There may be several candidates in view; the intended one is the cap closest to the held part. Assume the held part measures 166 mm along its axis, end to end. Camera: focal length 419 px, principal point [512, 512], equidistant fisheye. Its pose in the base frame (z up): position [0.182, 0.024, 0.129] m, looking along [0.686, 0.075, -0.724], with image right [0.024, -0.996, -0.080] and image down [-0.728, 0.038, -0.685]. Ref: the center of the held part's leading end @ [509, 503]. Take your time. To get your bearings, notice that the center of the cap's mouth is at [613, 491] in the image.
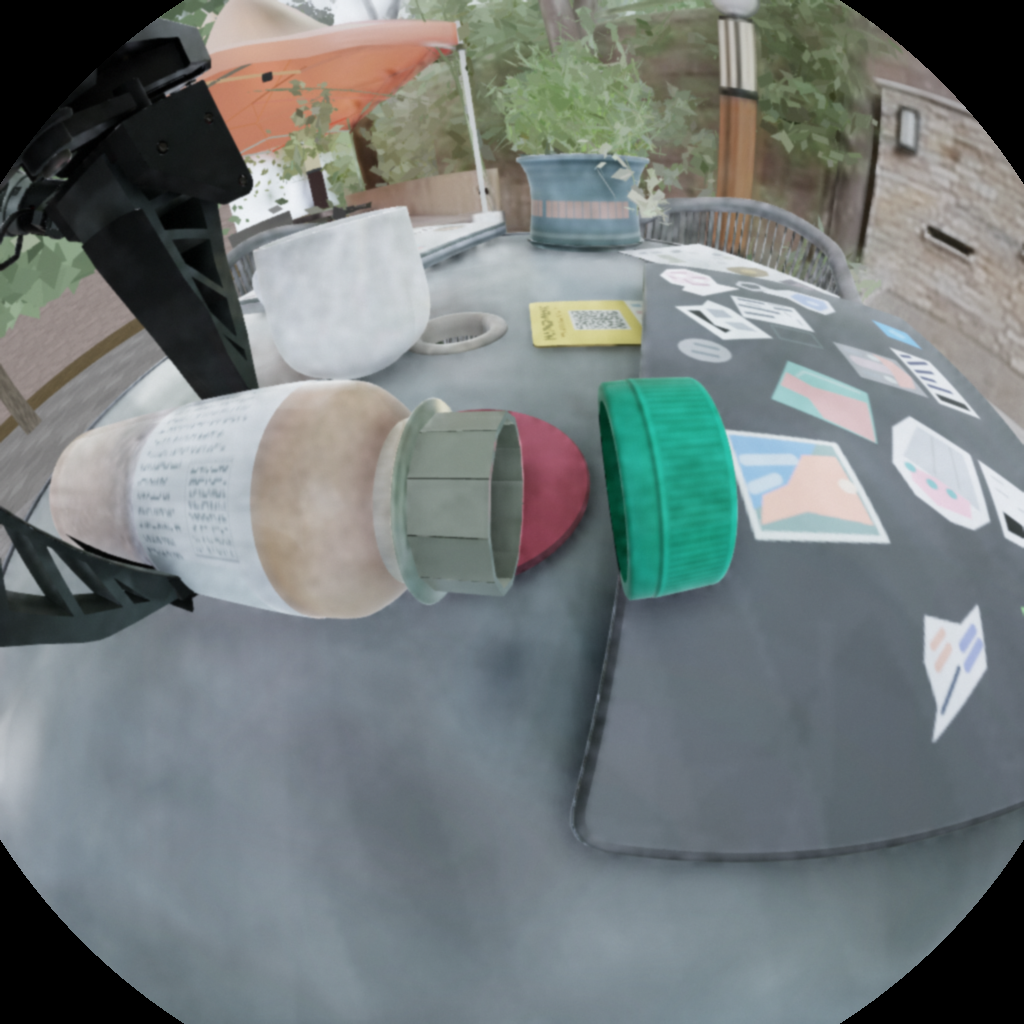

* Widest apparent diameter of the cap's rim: 183 px
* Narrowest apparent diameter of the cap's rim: 15 px
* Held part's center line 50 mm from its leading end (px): [298, 498]
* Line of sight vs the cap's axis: 86°
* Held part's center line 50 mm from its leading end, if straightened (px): [298, 532]
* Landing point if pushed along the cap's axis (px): [613, 489]
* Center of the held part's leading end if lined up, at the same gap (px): [510, 505]
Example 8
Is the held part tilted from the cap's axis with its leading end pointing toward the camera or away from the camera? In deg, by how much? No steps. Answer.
Toward, 1°
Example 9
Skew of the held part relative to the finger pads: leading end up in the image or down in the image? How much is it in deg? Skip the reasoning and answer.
Up, 1°
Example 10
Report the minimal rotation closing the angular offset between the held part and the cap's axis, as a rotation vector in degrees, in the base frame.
[-6, 1, 7]
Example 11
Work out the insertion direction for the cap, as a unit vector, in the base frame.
[0.00, -0.99, 0.13]
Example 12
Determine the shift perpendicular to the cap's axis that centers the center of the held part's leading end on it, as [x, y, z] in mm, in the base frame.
[-0.2, 0.0, -0.4]
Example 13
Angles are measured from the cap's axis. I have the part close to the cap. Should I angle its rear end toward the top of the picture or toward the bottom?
Bottom
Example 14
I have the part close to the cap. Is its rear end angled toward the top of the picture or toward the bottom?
Top
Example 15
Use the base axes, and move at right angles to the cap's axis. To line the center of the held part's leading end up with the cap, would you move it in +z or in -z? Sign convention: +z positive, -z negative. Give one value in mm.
0
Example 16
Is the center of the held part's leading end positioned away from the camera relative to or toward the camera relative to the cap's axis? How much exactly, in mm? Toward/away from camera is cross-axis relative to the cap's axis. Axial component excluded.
Hard to tell from this view: somewhere between 5 mm toward and 6 mm away. A closer look or another angle would help.
